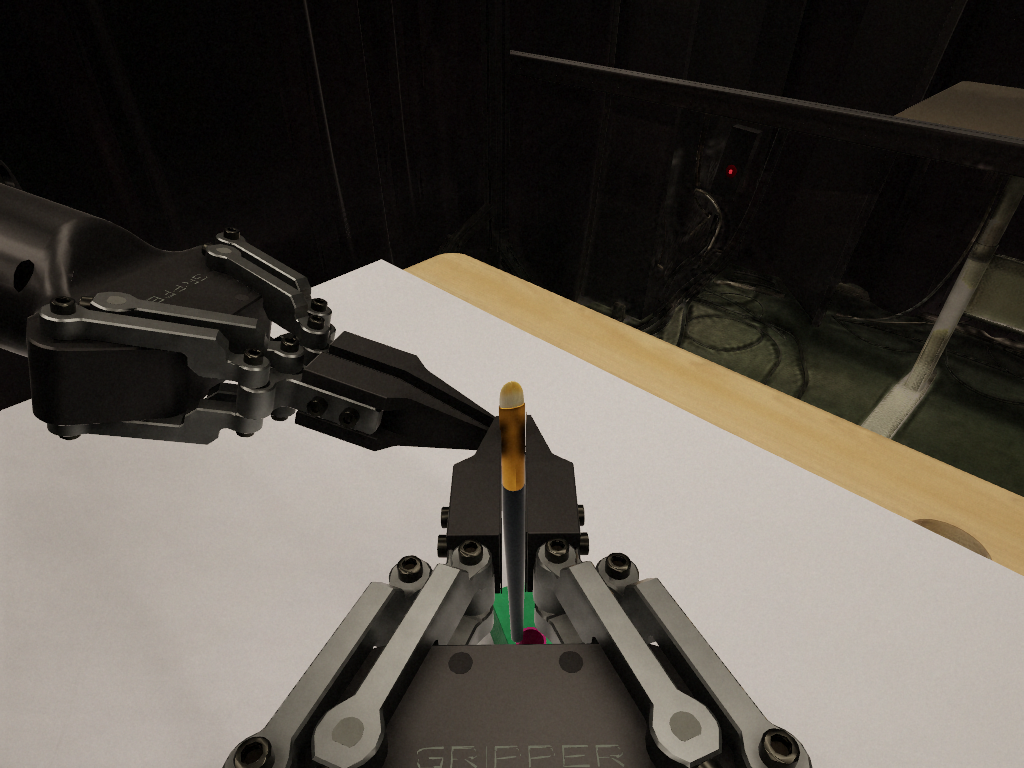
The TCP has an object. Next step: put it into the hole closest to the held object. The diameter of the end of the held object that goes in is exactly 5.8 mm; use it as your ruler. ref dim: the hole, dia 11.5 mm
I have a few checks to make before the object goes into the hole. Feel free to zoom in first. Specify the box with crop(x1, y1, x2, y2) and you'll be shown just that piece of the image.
crop(460, 570, 560, 670)
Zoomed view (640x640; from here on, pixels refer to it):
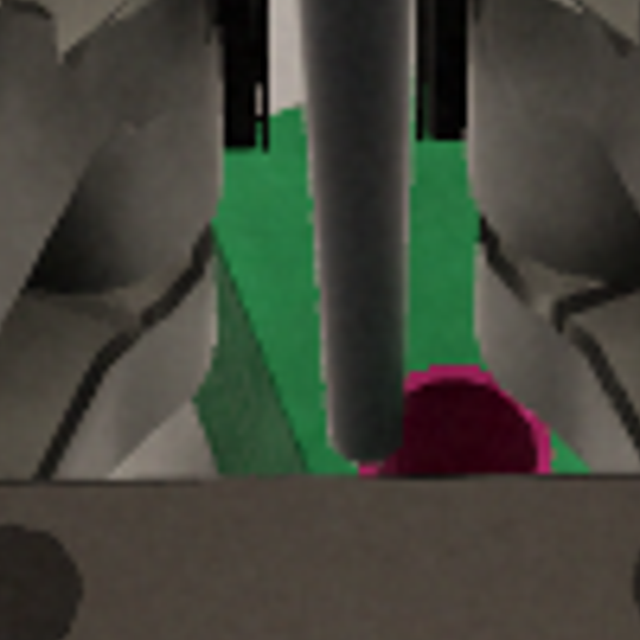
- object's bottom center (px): (365, 434)
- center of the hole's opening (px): (455, 454)
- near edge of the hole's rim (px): (454, 532)
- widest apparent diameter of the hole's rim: 164 px
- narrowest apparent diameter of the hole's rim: 151 px
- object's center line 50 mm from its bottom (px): (357, 46)
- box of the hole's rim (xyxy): [374, 379, 537, 531]
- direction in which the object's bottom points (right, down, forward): [0.02, 0.74, 0.67]
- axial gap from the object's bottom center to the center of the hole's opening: 5.9 mm
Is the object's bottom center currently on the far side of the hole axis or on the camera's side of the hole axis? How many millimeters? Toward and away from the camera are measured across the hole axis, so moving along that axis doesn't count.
camera's side, 2.2 mm
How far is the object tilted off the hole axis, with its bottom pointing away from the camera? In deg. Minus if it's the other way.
5
